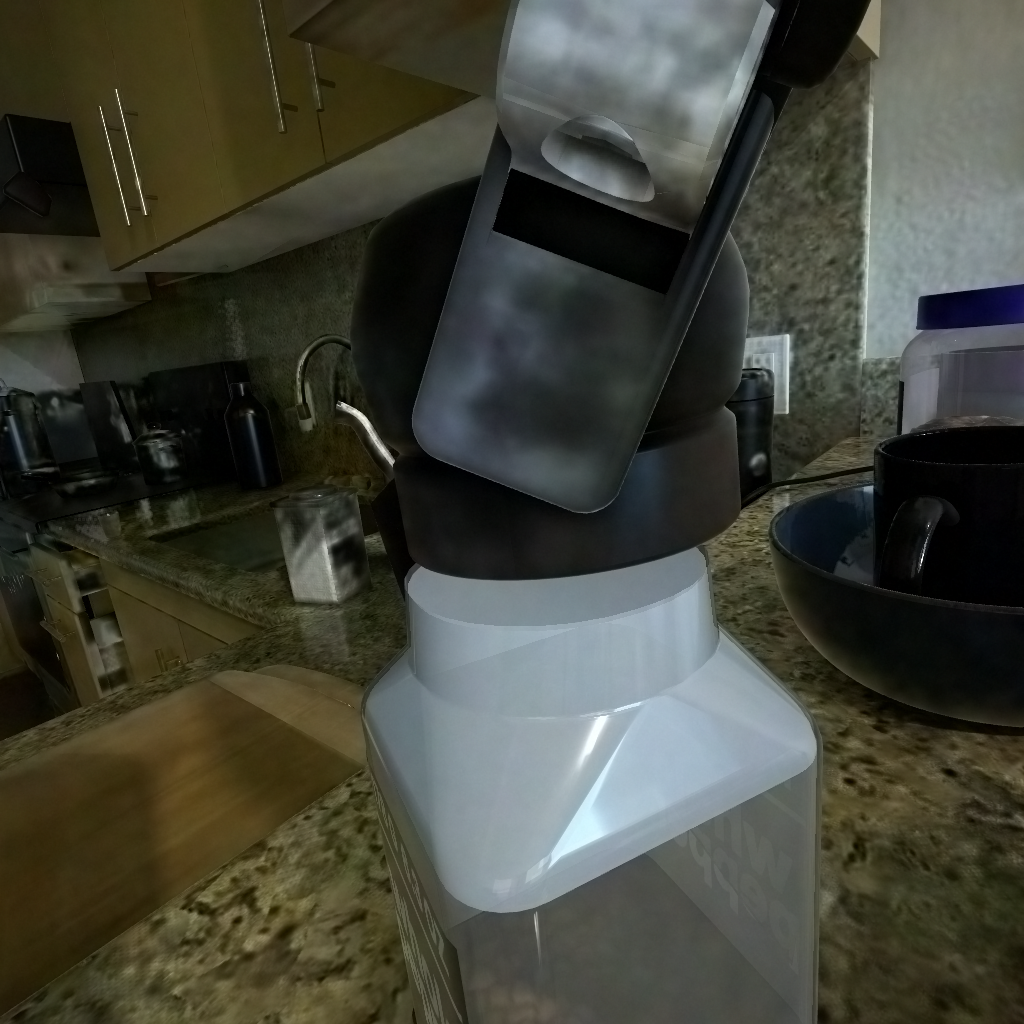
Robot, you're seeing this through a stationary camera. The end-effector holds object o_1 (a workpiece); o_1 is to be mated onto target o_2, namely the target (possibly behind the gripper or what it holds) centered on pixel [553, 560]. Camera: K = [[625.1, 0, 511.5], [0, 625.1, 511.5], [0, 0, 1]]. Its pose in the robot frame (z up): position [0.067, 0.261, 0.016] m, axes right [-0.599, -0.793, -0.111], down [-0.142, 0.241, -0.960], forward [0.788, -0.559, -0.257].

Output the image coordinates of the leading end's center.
(570, 523)
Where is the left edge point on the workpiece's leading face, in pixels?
(412, 545)
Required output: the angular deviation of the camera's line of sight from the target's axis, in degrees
70.4°
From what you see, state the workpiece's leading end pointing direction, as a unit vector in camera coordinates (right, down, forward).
[0.15, 0.96, 0.23]
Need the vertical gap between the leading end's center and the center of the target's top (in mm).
4 mm
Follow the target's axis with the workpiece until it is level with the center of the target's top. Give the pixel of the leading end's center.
(572, 547)
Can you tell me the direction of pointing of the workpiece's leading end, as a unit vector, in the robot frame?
[-0.05, -0.02, -1.00]
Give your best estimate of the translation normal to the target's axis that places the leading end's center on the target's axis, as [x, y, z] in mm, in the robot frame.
[-1.9, 5.4, 0.0]
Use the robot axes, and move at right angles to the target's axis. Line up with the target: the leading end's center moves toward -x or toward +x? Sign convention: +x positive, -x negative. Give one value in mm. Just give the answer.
-2
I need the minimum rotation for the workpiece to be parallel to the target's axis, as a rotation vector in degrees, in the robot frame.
[1, -3, 0]
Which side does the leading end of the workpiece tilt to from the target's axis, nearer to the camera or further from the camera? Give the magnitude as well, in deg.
Nearer, 1.2°
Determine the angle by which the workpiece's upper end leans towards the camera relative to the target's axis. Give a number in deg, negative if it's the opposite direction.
-1.2
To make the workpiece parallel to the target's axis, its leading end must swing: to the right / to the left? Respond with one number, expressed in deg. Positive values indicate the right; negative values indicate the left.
-2.6
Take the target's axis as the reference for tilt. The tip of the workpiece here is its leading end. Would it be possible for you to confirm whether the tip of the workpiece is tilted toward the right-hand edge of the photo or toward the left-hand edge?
It is tilted toward the right-hand edge.
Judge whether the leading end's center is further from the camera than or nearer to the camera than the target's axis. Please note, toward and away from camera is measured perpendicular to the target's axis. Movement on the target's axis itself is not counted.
Further
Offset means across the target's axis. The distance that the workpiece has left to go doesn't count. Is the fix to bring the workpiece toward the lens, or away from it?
Toward the lens, 5 mm.
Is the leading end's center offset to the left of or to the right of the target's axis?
Right
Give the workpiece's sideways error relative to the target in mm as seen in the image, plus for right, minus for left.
+3 mm
